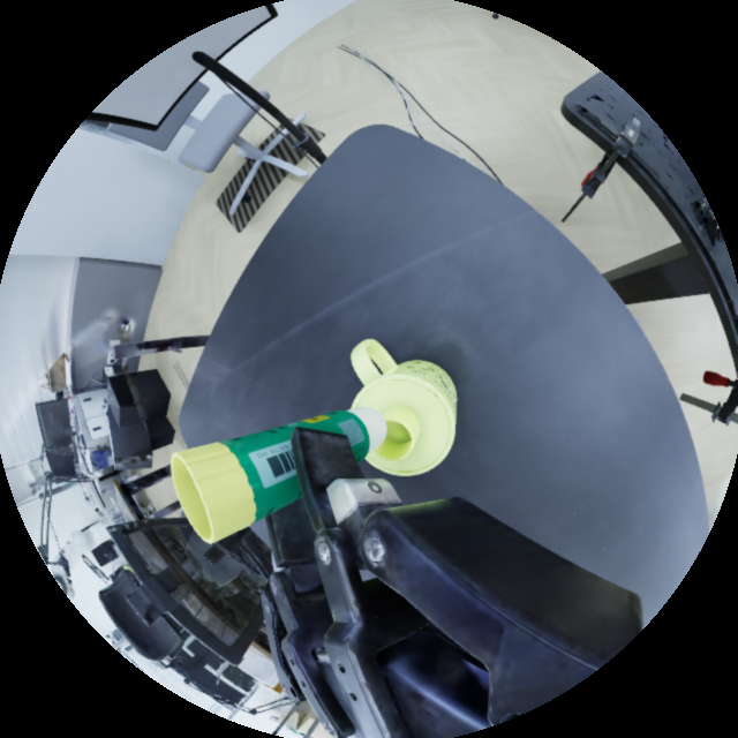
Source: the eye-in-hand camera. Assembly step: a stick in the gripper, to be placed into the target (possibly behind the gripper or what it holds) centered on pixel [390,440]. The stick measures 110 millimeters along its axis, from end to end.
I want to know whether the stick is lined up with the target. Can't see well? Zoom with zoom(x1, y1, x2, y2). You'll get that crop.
zoom(190, 310, 410, 530)
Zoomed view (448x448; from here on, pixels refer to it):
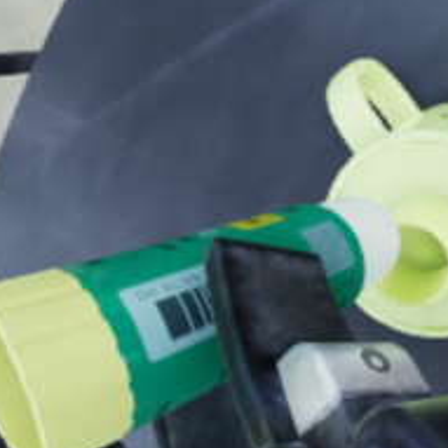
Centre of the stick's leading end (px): (363, 237)
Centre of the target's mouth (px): (408, 265)
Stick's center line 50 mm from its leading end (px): (249, 288)
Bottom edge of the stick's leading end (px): (361, 276)
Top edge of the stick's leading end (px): (364, 197)
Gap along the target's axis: 13 mm
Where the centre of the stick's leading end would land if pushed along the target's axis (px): (377, 224)

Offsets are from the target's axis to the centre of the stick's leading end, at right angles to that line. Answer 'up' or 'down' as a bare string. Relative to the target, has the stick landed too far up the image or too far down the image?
up

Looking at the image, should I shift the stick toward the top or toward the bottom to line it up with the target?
Shift it toward the bottom of the image.

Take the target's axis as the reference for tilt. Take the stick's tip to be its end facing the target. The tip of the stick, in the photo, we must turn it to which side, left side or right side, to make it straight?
left

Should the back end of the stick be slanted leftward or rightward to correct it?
It should be slanted rightward.

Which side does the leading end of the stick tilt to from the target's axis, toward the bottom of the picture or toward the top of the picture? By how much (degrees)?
Down, 4°

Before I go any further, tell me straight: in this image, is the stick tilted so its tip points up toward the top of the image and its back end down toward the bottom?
No
